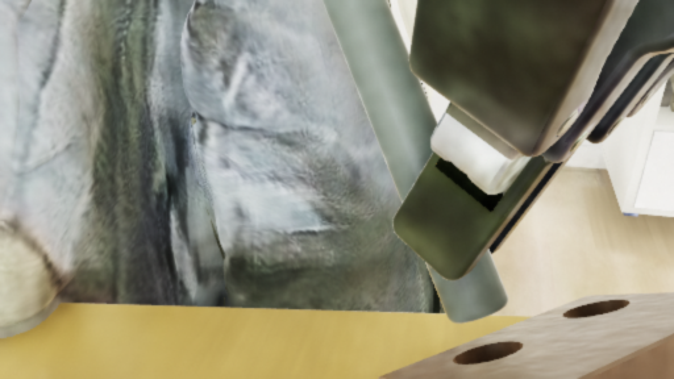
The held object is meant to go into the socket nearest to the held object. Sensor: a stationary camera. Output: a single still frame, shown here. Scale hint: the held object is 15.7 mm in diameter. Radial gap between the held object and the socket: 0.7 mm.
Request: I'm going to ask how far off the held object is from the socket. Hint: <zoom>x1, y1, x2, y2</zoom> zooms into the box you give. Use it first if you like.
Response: <zoom>290, 49, 620, 379</zoom>
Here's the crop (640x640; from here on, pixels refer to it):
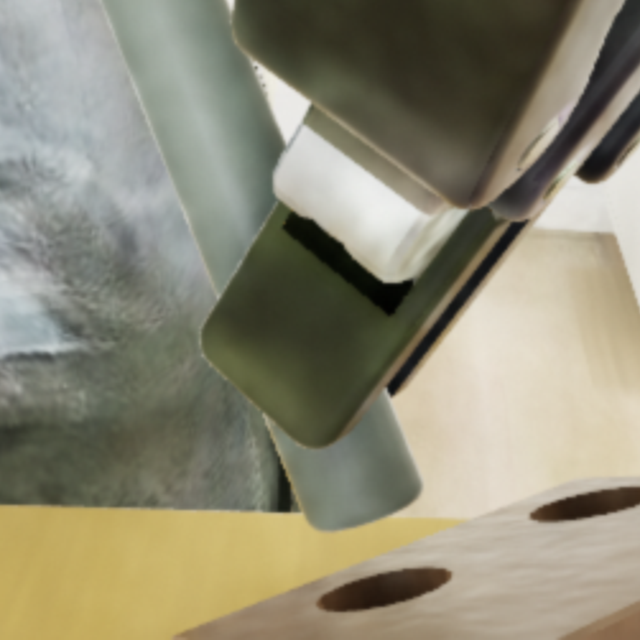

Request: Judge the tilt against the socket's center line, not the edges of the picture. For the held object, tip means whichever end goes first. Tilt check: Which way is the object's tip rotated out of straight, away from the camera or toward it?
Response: The tip is rotated 1.8° away from the camera.

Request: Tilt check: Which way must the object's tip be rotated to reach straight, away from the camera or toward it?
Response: The tip must be rotated 1.8° toward the camera.

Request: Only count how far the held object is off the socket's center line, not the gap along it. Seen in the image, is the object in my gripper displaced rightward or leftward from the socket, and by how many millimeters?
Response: Rightward, 1.0 mm

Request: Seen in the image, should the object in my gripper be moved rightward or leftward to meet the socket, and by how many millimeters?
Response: Leftward, 1.0 mm

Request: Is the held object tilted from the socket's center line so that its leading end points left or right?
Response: Right
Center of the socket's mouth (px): (383, 588)
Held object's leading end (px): (368, 513)
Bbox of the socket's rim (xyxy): [317, 567, 452, 611]
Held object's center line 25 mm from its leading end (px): (296, 332)
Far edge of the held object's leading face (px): (365, 501)
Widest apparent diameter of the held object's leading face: 122 px
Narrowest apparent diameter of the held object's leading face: 25 px
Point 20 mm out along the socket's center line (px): (337, 435)
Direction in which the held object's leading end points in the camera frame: [0.36, 0.93, -0.10]

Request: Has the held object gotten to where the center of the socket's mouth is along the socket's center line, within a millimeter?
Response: No
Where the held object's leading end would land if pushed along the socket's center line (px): (390, 583)
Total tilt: 5.5°
